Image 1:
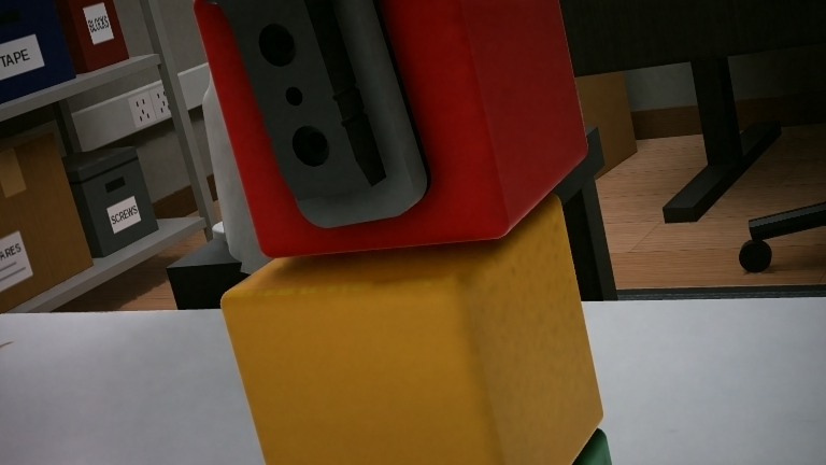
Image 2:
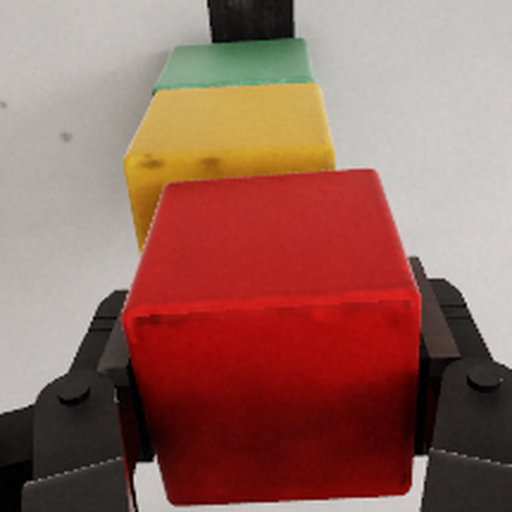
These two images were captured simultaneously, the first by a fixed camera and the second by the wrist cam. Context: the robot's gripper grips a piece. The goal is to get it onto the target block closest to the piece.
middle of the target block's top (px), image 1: (392, 239)
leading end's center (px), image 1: (432, 208)
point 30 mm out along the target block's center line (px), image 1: (353, 74)
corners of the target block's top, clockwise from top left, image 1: (213, 295), (345, 207), (560, 187), (455, 281)
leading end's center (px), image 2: (277, 262)
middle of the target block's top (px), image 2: (235, 245)
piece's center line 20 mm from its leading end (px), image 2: (278, 316)
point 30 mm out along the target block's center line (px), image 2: (228, 329)
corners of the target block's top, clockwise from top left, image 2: (120, 159), (335, 150), (334, 319), (151, 326)
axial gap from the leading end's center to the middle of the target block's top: 2.2 mm
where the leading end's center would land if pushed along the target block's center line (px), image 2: (277, 257)
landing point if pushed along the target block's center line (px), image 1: (434, 219)
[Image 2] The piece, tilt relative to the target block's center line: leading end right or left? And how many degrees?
0 deg
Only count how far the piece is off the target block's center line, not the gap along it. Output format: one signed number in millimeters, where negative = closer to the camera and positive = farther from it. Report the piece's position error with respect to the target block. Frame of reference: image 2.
2.8
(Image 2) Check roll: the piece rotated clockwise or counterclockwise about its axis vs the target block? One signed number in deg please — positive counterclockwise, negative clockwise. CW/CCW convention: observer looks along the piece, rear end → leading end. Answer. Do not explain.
2
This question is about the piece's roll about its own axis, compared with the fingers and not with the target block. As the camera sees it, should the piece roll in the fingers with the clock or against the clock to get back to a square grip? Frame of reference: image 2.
with the clock
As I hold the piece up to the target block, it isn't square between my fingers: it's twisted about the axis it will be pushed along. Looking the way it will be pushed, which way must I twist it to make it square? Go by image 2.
Clockwise
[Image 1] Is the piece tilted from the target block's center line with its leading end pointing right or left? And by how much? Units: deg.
0 deg
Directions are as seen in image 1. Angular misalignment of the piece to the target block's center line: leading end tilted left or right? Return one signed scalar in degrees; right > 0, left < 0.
0
